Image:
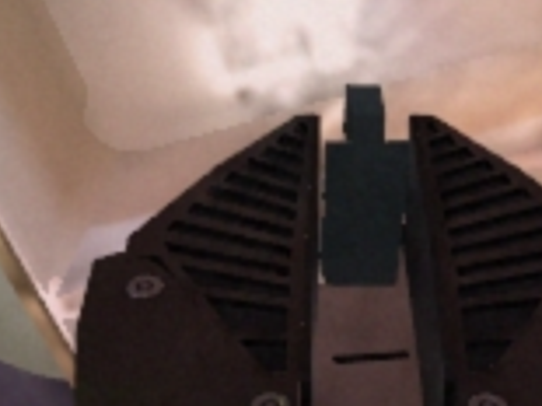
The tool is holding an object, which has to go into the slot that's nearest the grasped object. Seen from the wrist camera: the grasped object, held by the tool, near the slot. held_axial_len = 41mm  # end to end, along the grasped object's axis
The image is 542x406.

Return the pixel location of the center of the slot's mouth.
(370, 357)
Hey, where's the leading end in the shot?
(359, 287)
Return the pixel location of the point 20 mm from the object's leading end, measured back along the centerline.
(363, 197)
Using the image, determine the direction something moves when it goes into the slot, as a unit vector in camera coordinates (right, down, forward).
[0.15, 0.85, 0.50]
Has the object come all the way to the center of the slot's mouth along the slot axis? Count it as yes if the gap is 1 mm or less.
No
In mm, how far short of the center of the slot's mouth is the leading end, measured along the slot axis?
17 mm
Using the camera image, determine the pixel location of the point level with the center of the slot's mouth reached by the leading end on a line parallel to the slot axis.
(371, 356)
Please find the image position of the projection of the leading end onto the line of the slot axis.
(358, 288)
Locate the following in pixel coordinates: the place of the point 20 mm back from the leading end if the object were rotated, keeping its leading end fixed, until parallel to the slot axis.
(343, 197)
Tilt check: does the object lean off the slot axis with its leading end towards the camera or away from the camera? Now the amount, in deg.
2° away
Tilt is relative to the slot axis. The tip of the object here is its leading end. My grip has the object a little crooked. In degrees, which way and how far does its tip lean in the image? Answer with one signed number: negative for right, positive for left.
10°
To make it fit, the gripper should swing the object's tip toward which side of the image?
Right
